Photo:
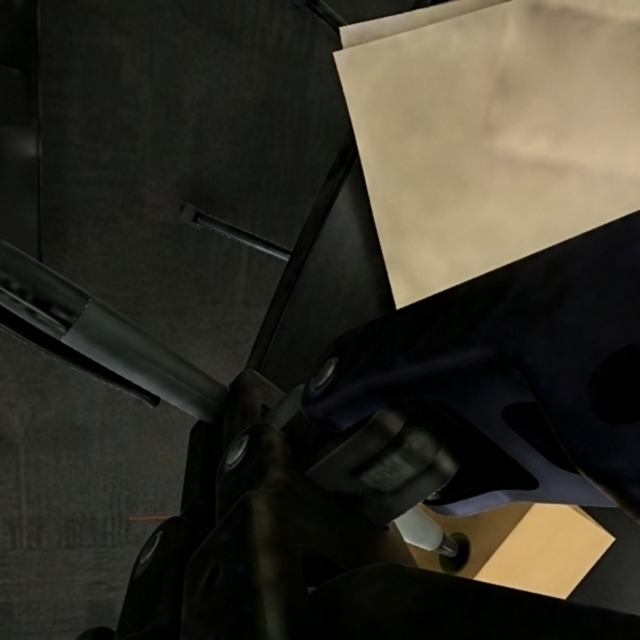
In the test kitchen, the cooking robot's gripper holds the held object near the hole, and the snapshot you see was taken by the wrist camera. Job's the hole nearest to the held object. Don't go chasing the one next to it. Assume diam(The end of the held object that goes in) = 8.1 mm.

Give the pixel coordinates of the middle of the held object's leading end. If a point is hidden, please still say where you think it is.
x=453, y=549
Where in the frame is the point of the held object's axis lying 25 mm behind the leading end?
x=390, y=511
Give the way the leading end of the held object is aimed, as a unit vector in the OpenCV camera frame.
[0.73, 0.56, 0.39]
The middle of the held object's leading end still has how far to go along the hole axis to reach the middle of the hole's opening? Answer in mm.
2.5 mm
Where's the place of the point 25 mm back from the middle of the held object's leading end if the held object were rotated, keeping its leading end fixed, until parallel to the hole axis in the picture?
x=386, y=512
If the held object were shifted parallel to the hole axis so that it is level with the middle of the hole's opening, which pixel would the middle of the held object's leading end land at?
x=459, y=553
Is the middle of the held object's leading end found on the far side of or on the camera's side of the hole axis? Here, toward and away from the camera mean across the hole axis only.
camera's side
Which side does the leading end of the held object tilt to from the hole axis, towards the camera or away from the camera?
away
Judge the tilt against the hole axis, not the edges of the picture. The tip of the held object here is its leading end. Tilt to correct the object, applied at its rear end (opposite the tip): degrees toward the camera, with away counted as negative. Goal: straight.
-2°
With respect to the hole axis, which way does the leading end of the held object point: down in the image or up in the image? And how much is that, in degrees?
2 degrees down
